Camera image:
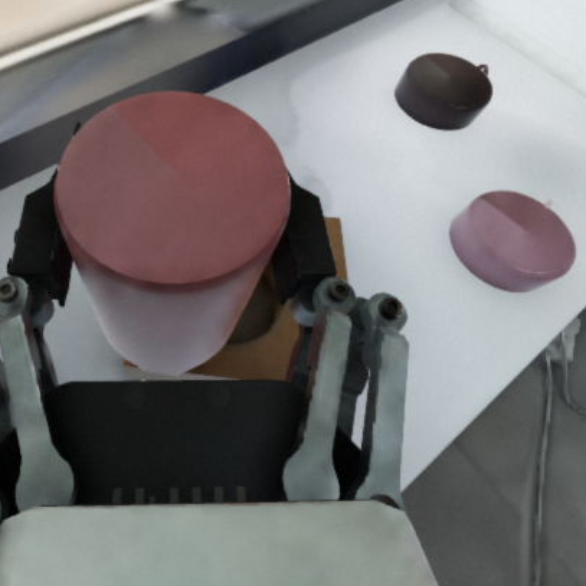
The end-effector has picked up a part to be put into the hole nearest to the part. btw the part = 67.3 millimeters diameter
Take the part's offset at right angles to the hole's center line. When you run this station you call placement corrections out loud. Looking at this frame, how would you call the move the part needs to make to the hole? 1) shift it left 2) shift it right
2
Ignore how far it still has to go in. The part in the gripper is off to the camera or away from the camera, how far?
To the camera, 28.5 mm.
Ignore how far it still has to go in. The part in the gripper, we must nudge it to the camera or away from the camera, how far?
Away from the camera, 28.5 mm.
